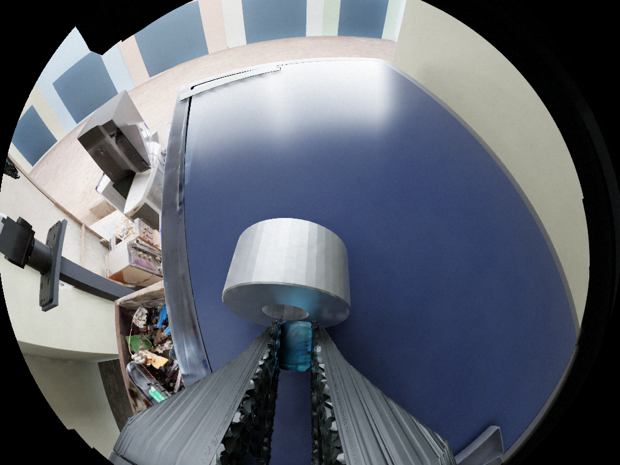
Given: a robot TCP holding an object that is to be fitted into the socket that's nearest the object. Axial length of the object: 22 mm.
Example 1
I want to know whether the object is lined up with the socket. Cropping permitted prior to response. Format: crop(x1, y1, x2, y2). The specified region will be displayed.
crop(230, 270, 370, 410)
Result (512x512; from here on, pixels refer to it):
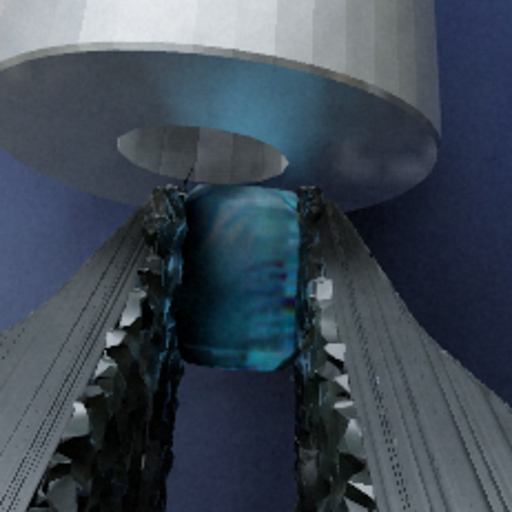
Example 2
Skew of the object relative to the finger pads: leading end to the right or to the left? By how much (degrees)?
Right, 1 degree
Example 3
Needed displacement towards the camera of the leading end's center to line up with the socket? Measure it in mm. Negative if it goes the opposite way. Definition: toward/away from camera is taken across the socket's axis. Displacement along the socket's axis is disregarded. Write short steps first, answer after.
Leading end at (246, 191), socket at (202, 157)
Gap along the axis ≈ 2.8 mm
Pushed straight in, it lands at (248, 170)
Its miss has a component of 8.4 px further from the camera
Scale that way ≈ 2.61 px/mm
Offset = 8.4 / 2.61 = 3.2 mm
So: +3.2
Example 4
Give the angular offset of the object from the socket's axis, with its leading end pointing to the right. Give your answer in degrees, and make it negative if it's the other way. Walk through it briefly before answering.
Leading end at (246, 191)
20 mm back along its center line: (235, 348)
If it were straight, that would be at (235, 348)
The difference has a component of 1.8 px to the right
At about 8.58 px/mm, that's 1.8 / 8.58 = 0.2 mm
Its back end leans asin(0.2 / 20) = 1° that way, so its leading end points to the left
So: -1
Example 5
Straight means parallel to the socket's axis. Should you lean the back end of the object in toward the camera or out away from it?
toward
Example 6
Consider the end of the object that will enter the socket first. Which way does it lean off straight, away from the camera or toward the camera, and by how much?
Toward the camera, 11°
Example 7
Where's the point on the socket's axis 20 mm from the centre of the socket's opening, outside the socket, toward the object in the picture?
(186, 317)
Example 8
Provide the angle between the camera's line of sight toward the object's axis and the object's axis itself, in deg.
84 degrees
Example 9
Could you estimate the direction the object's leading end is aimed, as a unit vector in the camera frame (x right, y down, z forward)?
[0.06, -0.87, 0.50]
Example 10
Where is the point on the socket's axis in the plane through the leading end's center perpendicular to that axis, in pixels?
(200, 178)
